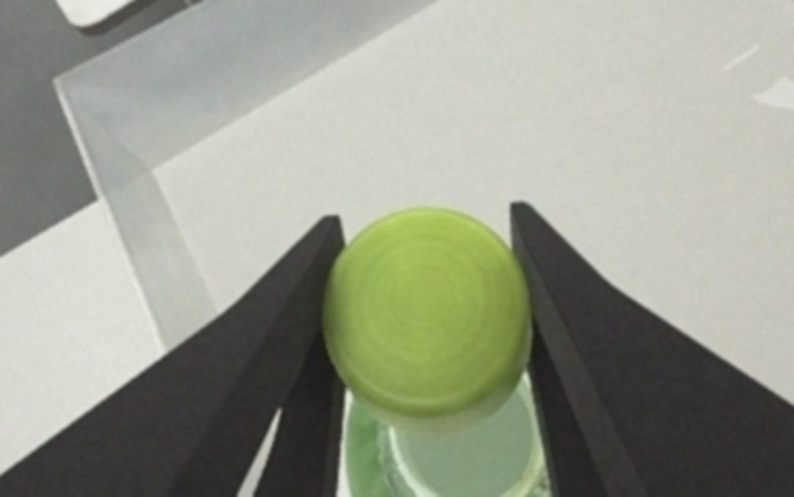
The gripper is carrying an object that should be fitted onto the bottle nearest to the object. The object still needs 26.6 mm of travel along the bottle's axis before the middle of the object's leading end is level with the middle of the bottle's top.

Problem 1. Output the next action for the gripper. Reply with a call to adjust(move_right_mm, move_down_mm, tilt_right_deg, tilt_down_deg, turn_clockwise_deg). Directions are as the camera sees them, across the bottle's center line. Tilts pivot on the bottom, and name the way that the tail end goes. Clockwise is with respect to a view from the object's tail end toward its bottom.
adjust(3.4, 9.7, 0, 5, 0)
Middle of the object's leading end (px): (430, 326)
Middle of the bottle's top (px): (464, 418)
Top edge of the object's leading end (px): (428, 234)
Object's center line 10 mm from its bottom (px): (424, 302)
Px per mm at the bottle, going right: 5.6
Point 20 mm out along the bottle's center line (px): (458, 402)
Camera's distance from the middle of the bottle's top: 13.0 cm
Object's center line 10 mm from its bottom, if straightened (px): (424, 309)
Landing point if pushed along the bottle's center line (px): (443, 359)
